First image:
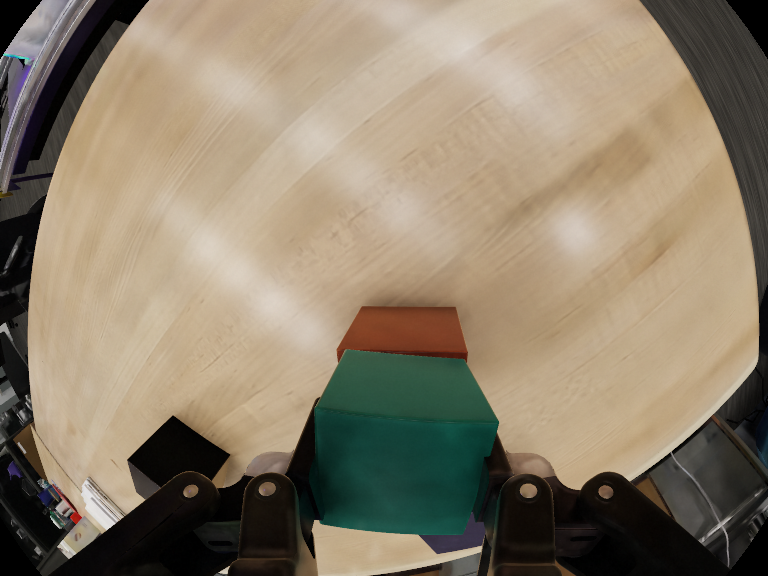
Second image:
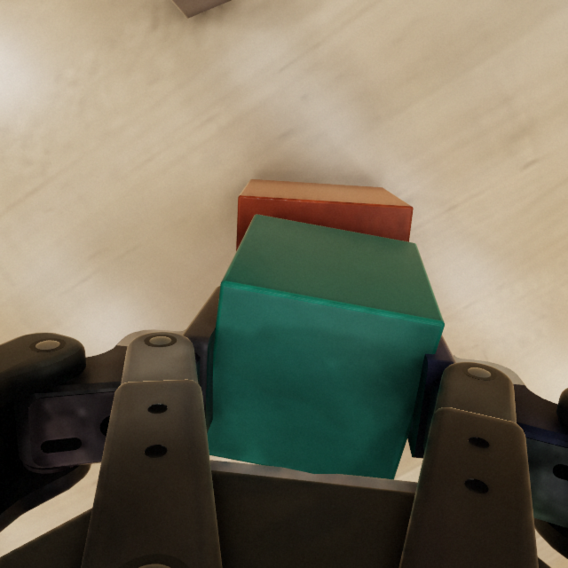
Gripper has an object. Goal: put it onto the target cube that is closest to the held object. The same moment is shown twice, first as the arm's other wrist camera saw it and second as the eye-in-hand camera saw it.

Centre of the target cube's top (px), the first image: (401, 404)
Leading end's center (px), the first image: (399, 407)
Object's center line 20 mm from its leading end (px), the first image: (399, 435)
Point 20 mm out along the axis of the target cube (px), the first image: (397, 438)
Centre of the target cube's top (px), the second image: (319, 286)
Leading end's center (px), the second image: (320, 300)
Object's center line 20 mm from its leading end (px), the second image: (318, 336)
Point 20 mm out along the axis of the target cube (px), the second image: (323, 308)
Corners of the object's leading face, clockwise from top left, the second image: (254, 212), (417, 242), (379, 378), (235, 351)
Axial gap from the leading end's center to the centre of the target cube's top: 5.1 mm
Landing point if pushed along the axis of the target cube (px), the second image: (319, 295)
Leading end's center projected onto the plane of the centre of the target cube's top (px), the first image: (401, 399)

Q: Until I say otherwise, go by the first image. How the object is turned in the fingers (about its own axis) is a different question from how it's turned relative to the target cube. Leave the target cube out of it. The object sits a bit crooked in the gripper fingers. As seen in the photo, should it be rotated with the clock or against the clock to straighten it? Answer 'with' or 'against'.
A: against

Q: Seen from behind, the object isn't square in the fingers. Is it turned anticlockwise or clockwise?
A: clockwise

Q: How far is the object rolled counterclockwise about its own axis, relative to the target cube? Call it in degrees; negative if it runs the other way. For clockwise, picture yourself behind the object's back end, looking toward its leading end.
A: -6

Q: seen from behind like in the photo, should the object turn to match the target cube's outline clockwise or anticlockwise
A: anticlockwise

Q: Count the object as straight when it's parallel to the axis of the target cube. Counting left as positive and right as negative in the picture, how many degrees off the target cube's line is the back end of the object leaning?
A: -3°

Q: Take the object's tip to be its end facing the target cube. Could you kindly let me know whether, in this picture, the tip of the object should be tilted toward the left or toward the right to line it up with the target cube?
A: The tip should be tilted toward the right.

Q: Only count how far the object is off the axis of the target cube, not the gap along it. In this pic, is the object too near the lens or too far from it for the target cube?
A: Too near

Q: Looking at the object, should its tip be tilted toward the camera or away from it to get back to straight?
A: toward

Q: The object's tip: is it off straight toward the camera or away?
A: Away, by 9°.
